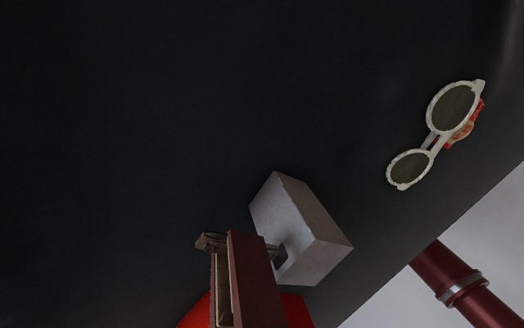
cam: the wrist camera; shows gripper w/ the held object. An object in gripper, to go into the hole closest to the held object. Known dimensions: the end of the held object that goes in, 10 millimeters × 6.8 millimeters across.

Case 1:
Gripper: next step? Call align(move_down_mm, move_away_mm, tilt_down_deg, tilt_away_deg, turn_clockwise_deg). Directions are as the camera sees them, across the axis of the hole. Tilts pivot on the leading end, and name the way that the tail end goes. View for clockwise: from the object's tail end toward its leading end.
align(1.6, -1.6, 0, 0, -6)

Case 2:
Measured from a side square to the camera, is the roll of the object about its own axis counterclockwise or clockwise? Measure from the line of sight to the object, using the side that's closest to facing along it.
counterclockwise

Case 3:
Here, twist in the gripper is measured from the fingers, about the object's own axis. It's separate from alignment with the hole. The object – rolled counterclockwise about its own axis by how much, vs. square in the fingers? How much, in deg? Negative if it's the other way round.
0
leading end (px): (275, 253)
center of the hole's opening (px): (279, 256)
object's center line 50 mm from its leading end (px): (206, 242)
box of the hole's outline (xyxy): [270, 241, 289, 271]
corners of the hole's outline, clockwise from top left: (282, 241), (289, 257), (276, 271), (270, 255)
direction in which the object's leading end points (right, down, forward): [0.80, 0.33, 0.50]
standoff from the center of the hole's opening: 2.5 mm
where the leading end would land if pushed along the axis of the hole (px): (278, 253)
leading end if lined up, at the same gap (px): (276, 256)
